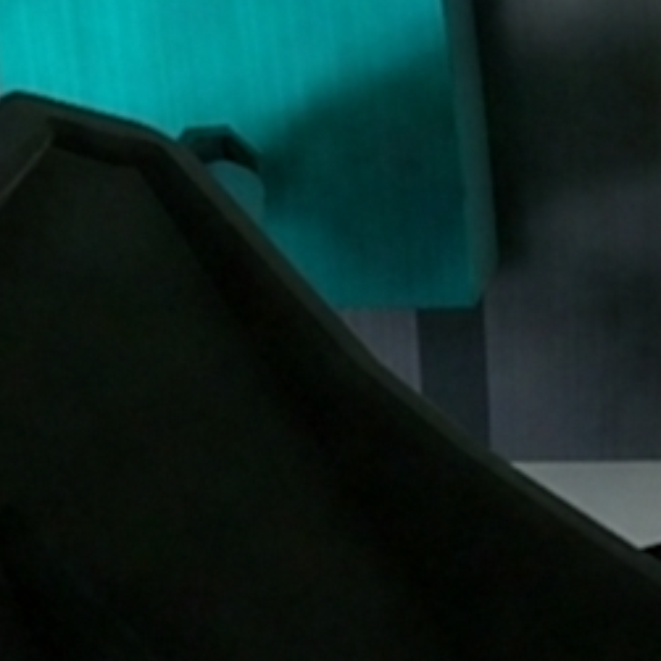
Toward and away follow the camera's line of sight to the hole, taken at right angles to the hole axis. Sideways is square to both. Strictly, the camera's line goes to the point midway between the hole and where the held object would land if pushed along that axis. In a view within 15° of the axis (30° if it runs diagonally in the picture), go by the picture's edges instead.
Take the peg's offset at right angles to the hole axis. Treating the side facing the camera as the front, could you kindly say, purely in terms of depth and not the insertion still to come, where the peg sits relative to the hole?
In front of it
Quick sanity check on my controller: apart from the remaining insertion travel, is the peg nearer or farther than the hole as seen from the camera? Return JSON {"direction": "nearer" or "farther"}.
{"direction": "nearer"}
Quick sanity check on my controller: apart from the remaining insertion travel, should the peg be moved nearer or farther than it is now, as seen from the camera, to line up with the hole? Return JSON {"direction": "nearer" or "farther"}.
{"direction": "farther"}
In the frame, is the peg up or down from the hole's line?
It's down from the line in the frame.
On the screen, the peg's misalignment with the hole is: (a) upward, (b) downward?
(b) downward
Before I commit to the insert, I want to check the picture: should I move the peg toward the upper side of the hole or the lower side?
Move it toward the upper side in the picture.
